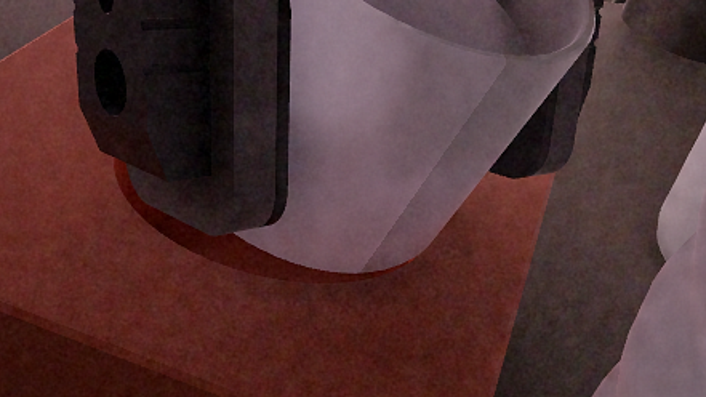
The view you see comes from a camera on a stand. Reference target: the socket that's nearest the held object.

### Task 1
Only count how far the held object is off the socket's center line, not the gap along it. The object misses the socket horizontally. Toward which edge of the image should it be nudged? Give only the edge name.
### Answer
left
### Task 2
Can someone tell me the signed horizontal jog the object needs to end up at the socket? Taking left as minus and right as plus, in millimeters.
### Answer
-3 mm
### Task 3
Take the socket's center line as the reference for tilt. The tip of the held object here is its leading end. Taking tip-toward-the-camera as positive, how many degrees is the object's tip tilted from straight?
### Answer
-9 degrees
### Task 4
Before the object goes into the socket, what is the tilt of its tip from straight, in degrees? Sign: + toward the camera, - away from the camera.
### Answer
-9°
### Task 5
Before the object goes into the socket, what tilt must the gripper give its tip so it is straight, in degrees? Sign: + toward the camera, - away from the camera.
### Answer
+9°
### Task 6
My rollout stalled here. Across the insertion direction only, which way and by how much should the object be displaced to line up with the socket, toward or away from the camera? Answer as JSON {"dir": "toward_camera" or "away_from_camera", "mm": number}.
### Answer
{"dir": "away_from_camera", "mm": 2}
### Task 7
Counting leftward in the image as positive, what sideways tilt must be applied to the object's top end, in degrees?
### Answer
10°
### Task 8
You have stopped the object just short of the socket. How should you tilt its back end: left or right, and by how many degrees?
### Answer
Left, 10°
